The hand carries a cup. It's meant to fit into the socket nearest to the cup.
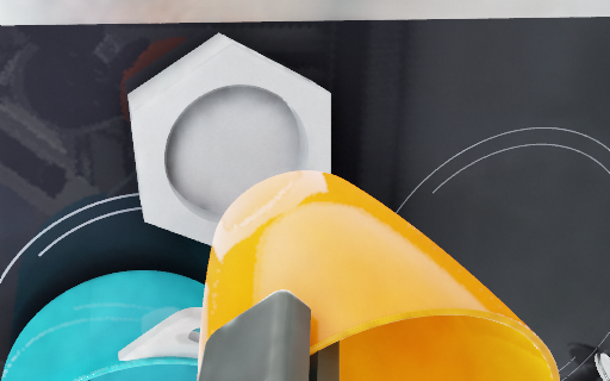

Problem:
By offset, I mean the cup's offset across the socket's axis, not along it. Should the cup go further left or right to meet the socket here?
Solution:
left
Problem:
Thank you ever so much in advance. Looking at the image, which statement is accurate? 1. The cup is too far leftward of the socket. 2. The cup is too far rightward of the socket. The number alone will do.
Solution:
2
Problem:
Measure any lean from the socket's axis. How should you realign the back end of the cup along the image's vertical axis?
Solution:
Tilt it up
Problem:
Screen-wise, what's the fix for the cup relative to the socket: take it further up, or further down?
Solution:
Take it further up on the screen.
